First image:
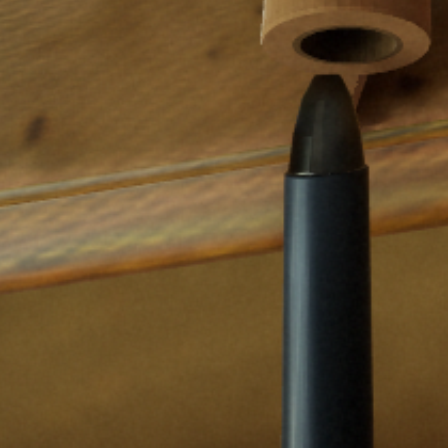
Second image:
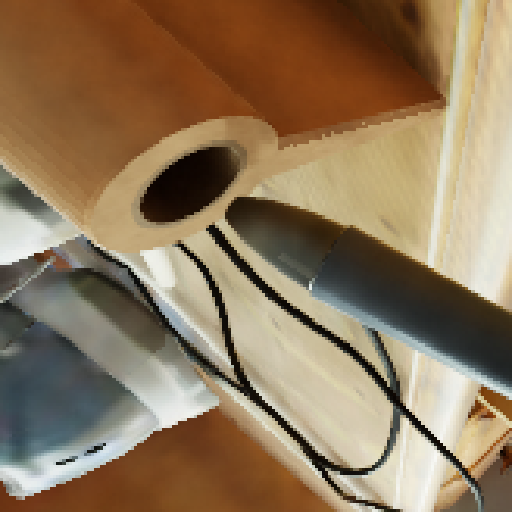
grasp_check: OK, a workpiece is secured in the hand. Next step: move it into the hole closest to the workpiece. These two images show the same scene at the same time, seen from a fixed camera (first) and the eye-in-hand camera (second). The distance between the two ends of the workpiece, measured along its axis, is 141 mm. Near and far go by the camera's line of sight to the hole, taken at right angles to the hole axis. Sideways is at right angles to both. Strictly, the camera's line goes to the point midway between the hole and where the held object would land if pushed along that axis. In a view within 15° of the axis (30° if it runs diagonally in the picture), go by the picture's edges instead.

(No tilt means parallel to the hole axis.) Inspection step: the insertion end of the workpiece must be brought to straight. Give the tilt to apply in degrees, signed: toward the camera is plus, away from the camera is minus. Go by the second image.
-7°

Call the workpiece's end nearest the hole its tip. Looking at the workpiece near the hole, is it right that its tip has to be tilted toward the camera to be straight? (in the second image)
No

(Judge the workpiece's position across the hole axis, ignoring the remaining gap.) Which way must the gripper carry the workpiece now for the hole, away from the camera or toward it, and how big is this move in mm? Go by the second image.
Toward the camera, 3.9 mm.

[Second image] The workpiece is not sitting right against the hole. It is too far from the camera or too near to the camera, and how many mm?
Too far from the camera, by 3.9 mm.

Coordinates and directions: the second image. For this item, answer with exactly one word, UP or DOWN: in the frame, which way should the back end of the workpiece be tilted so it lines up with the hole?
DOWN

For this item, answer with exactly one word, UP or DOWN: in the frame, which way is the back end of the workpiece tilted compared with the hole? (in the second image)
UP
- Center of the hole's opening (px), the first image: (349, 46)
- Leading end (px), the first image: (327, 73)
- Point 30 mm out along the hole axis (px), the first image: (341, 297)
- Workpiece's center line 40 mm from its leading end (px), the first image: (327, 411)
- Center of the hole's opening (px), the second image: (192, 184)
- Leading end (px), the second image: (230, 205)
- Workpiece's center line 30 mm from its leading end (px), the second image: (465, 330)
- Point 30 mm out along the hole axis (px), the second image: (397, 361)
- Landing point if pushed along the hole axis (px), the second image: (214, 191)
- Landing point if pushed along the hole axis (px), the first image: (327, 55)

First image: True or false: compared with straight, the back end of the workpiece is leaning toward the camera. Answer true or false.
false
